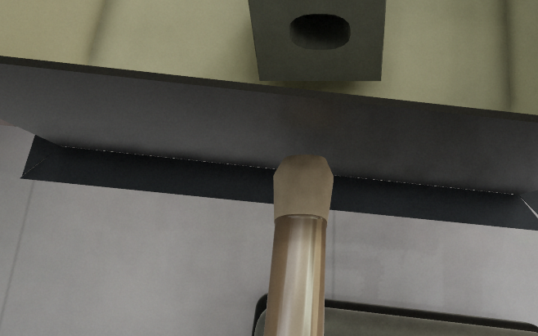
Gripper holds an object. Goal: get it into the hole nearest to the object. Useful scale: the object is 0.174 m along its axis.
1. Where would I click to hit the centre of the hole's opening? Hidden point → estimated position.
(319, 32)
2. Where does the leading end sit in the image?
(304, 161)
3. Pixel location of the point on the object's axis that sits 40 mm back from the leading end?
(295, 306)
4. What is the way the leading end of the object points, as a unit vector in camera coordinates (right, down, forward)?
[0.02, -0.62, 0.79]
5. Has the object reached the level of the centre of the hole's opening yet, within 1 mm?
no
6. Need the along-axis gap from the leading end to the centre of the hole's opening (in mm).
54.0 mm
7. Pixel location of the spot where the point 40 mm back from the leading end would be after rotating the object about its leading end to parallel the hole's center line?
(292, 307)
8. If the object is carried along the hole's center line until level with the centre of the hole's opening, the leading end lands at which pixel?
(314, 46)
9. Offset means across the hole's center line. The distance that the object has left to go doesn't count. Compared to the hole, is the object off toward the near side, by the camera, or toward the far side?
Toward the far side, 6.4 mm.
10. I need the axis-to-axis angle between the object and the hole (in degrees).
1 degree
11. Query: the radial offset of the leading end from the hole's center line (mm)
6.6 mm
